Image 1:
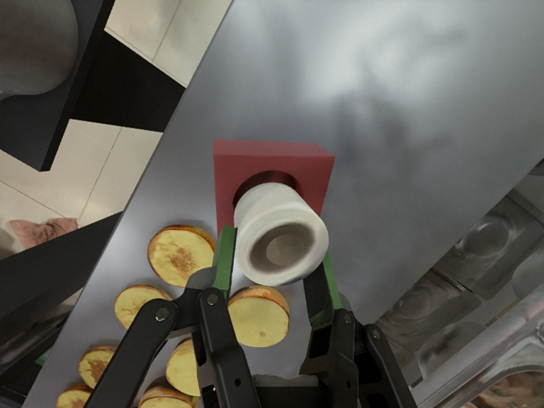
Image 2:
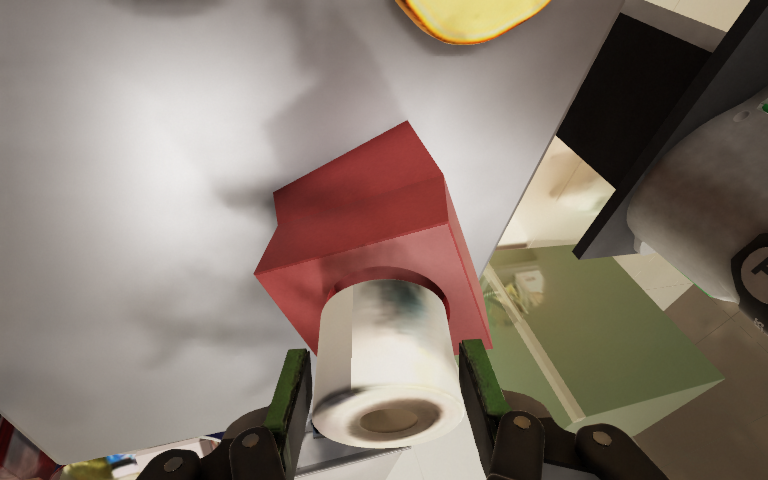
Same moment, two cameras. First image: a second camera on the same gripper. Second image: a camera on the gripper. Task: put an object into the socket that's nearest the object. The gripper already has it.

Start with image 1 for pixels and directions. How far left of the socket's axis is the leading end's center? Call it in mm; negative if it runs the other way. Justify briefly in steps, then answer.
Leading end at (270, 216), socket at (269, 204)
Gap along the axis ≈ 8.7 mm
Pushed straight in, it lands at (267, 210)
Its miss has a component of 3.9 px left
Scale that way ≈ 1.19 px/mm
Offset = 3.9 / 1.19 = 3.3 mm
Answer: 3.3
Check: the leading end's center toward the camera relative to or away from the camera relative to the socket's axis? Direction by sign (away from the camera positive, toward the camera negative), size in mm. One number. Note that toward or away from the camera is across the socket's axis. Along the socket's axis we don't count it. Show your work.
Image 1: leading end at (270, 216), socket at (269, 204)
Image 2: leading end at (383, 318), socket at (387, 313)
Let g be the gap along the axis, d the offset away from image 1's camera, and s the offset to the right in image 1
s ≈ -3.3 mm
In image 1 it looks 9.0 mm out along the axis: 0.57 g + 0.82 d + 0.01 s = 9.0
In image 2 it looks 2.5 mm out along the axis: 0.74 g - 0.44 d + 0.51 s = 2.5
Solving: g = 8.6 mm, d = 5.0 mm
Answer: 5.0
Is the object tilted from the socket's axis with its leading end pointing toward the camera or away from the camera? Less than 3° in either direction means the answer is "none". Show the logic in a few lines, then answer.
Leading end at (270, 216)
30 mm back along its center line: (278, 235)
If it were straight, that would be at (280, 240)
The difference has a component of 5.0 px toward the camera
At about 1.06 px/mm, that's 5.0 / 1.06 = 4.7 mm
Its tail end leans asin(4.7 / 30) = 9° that way, so its leading end points away from the camera
Answer: Away
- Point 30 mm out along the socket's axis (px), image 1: (279, 226)
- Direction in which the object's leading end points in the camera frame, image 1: [-0.19, -0.39, 0.90]
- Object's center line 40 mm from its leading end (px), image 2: (387, 403)
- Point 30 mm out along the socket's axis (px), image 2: (383, 365)
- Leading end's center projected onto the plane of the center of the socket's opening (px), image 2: (384, 304)
